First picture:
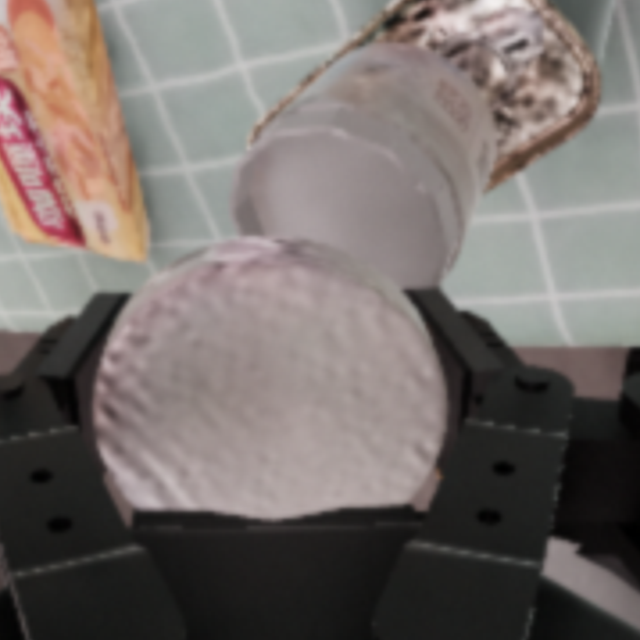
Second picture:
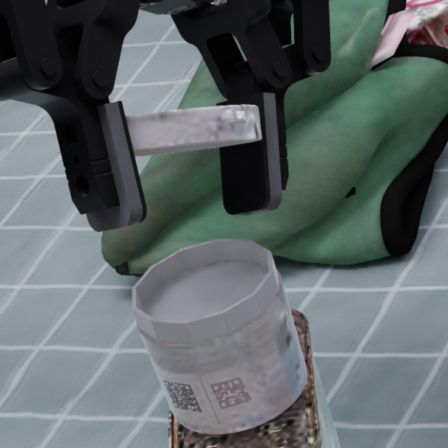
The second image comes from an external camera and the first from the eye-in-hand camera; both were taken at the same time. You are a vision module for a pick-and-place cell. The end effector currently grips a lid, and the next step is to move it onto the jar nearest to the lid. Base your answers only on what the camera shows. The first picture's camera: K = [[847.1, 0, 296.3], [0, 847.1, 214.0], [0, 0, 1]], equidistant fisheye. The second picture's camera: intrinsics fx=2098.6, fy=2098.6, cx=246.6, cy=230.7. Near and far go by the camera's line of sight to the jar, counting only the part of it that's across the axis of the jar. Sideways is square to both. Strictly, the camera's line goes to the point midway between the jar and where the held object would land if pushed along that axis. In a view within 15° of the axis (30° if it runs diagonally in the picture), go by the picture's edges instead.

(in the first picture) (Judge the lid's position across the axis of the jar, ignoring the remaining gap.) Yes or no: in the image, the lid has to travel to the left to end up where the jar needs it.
Yes
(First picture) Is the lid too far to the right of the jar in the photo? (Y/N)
Y
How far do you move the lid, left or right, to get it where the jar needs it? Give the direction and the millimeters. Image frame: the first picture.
6.4 mm left
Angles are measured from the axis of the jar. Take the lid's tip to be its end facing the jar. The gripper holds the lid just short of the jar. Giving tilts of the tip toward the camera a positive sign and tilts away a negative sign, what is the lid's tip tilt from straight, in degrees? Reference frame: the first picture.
-26.6°
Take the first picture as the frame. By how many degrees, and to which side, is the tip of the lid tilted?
16.2° to the left
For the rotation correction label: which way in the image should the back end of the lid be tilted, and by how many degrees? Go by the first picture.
Left, 16.2°
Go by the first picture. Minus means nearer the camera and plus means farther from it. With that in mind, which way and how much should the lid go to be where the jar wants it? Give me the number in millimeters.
+3.6 mm
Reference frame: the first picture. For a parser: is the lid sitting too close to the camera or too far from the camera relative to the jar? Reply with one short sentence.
It is too close to the camera.
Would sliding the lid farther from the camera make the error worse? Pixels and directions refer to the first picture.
No
